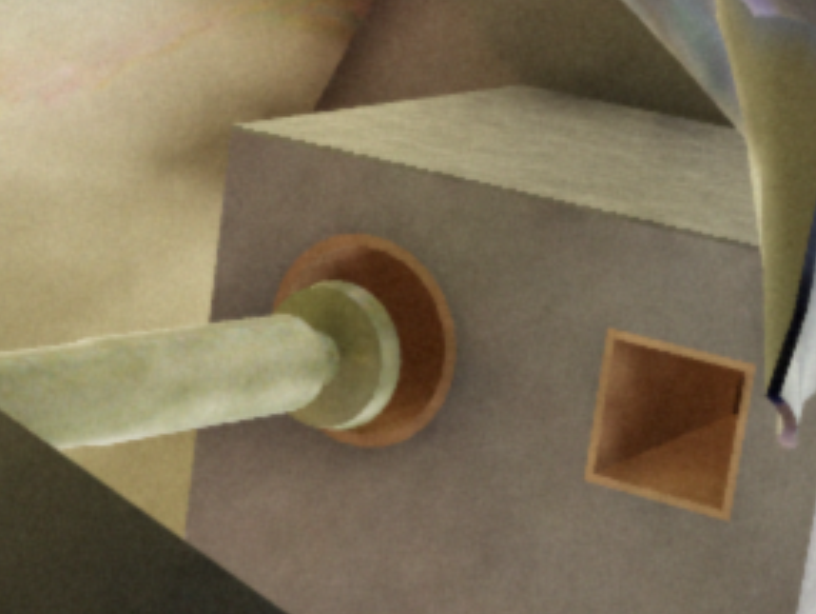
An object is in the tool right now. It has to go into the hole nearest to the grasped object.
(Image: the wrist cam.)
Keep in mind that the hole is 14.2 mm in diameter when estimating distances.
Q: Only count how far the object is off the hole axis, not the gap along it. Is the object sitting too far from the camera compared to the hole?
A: No

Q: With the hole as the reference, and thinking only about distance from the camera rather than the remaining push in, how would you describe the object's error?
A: Closer to the camera than the target

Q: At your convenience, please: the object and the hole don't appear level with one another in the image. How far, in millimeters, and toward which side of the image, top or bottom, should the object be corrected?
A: Toward the top, 0.6 mm

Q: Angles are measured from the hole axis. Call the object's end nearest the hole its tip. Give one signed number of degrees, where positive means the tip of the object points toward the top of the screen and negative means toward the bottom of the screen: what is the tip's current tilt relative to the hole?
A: -4

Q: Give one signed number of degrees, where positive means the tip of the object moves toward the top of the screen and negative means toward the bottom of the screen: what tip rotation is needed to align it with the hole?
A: 4
